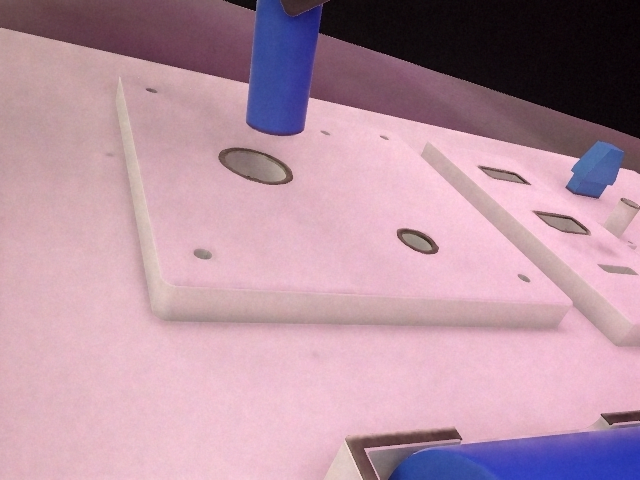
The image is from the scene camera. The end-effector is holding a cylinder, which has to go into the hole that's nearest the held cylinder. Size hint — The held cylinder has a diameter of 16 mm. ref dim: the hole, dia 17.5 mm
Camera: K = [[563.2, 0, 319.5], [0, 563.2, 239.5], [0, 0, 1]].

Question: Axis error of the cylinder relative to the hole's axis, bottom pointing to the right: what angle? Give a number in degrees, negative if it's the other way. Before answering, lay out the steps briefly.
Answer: Bottom at (275, 126)
20 mm back along its center line: (284, 50)
If it were straight, that would be at (297, 53)
The difference has a component of 13.9 px to the left
At about 3.99 px/mm, that's 13.9 / 3.99 = 3.5 mm
Its top leans asin(3.5 / 20) = 10° that way, so its bottom points to the right
So: 10
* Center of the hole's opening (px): (256, 165)
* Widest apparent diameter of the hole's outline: 64 px
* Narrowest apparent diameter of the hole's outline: 25 px
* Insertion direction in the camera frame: [-0.32, 0.82, 0.47]
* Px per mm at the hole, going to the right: 3.6
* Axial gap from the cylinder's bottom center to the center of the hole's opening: 12.6 mm
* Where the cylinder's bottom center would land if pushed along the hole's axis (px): (262, 167)
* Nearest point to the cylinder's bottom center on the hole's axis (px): (269, 124)
